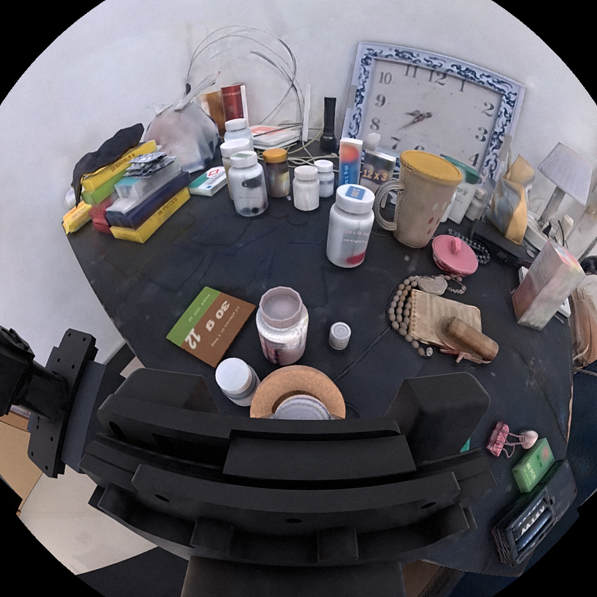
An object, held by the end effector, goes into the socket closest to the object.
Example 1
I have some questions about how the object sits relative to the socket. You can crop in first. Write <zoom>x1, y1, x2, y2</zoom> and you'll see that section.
<zoom>250, 350, 370, 470</zoom>
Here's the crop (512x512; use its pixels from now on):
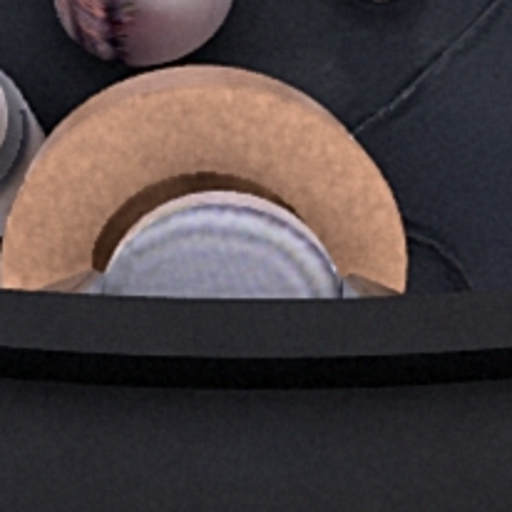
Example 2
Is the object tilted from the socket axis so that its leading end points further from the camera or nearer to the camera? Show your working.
If it were straight, the object would be seen about 23° from end-on
It's seen about 15° from end-on
Its tail end leans 23 - 15 = 8° nearer to the camera, so its leading end points further from the camera
So: Further
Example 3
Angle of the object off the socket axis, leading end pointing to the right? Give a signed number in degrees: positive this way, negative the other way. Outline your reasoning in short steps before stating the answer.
Leading end at (221, 301)
10 mm back along its center line: (220, 317)
If it were straight, that would be at (226, 325)
The difference has a component of 4.3 px to the left
At about 6.72 px/mm, that's 4.3 / 6.72 = 0.6 mm
Its tail end leans asin(0.6 / 10) = 3° that way, so its leading end points to the right
So: 3
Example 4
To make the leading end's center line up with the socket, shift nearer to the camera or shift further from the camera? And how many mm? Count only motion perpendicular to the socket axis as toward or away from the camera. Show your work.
Leading end at (221, 301), socket at (205, 280)
Gap along the axis ≈ 8.7 mm
Pushed straight in, it lands at (217, 281)
Its miss has a component of 3.2 px further from the camera
Scale that way ≈ 5.4 px/mm
Offset = 3.2 / 5.4 = 0.6 mm
So: 0.6 mm nearer
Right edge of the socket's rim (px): (320, 259)
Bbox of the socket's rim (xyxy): [88, 172, 320, 380]
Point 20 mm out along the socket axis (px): (213, 327)
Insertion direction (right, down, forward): [-0.06, 0.10, 0.99]
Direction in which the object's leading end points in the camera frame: [0.03, 0.24, 0.97]
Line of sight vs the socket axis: 22 deg
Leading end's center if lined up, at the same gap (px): (208, 299)
